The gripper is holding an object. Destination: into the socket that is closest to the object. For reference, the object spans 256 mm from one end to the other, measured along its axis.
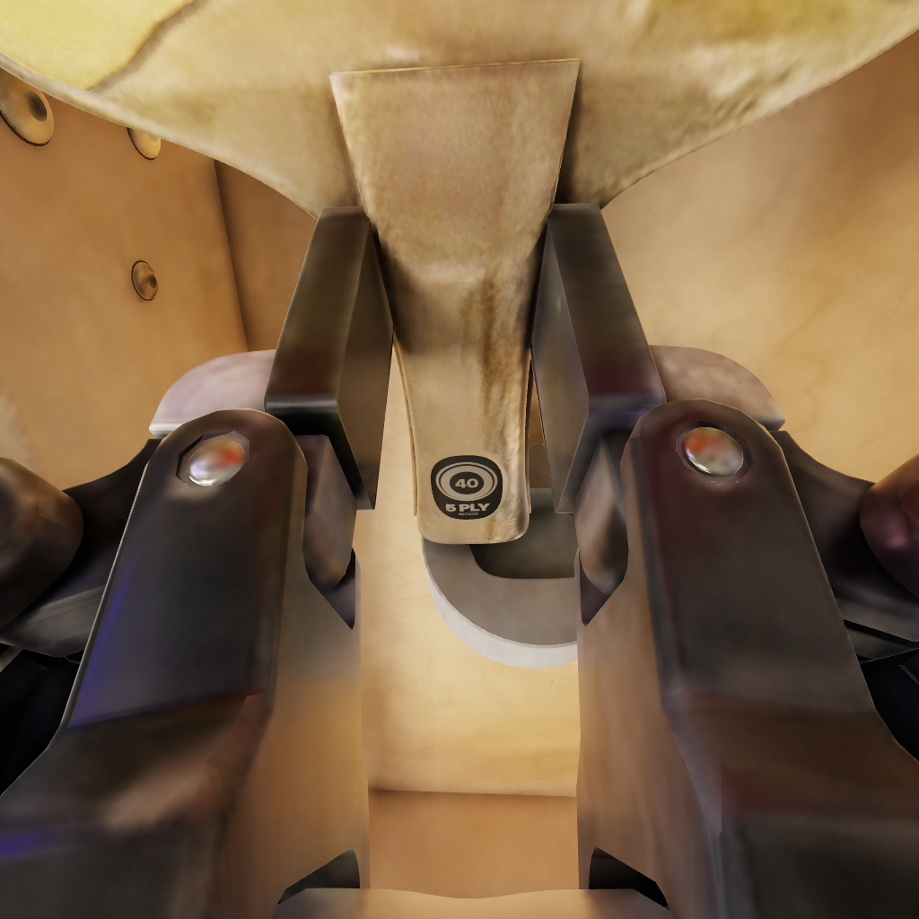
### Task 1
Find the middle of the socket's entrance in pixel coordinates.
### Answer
[533, 530]

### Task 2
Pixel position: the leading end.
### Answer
[471, 507]

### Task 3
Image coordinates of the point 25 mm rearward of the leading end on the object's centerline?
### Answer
[471, 455]

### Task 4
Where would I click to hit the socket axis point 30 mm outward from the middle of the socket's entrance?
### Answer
[547, 470]

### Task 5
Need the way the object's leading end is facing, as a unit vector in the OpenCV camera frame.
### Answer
[0.02, 0.60, 0.80]

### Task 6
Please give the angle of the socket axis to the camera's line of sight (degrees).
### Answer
28

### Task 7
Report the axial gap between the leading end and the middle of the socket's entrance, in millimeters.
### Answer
1.6

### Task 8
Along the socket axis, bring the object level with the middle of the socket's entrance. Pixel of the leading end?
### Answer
[471, 510]

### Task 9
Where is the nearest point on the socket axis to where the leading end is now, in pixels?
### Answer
[533, 527]

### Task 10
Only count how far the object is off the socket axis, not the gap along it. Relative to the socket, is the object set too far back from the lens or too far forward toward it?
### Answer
Too far back from the lens, 4.0 mm.

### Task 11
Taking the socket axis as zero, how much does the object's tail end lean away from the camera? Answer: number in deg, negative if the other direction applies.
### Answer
1

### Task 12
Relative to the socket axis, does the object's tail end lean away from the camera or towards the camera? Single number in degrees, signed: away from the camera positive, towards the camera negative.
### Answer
1
